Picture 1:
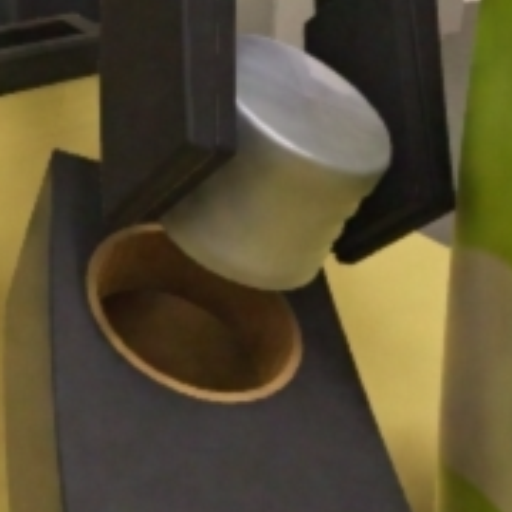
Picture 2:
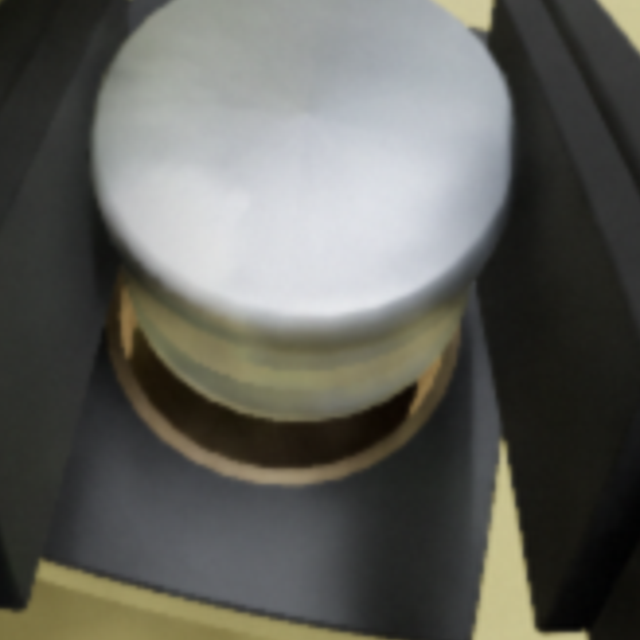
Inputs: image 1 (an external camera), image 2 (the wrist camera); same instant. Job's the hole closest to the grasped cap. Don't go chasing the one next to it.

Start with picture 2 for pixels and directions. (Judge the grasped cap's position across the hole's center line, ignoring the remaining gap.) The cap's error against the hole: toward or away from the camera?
Toward
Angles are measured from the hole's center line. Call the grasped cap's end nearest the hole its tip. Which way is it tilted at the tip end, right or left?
right
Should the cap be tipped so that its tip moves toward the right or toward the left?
Its tip should move toward the left.
